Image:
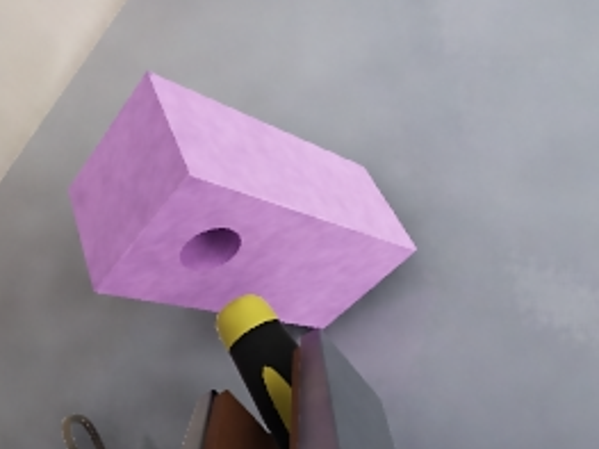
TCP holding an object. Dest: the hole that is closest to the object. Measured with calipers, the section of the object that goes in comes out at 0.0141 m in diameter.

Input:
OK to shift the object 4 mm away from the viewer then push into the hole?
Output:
No. That move goes the wrong way. Swing the object's rear end 10° to the left and 10° toward the viewer, pivoting on its leading end. Move the object 4 mm toward the viewer. Then slide it straight in.

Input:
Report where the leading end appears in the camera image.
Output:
(233, 304)

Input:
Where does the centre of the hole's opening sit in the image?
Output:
(210, 250)

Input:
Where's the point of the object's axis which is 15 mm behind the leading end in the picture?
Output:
(268, 358)

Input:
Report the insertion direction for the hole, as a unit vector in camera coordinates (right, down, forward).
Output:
[-0.31, -0.77, 0.56]

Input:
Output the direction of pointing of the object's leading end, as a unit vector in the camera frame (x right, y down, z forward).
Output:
[-0.49, -0.77, 0.40]

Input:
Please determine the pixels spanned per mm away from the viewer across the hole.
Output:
2.5

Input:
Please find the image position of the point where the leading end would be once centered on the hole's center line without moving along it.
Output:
(229, 297)

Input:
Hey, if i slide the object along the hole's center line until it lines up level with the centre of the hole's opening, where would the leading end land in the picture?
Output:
(214, 257)
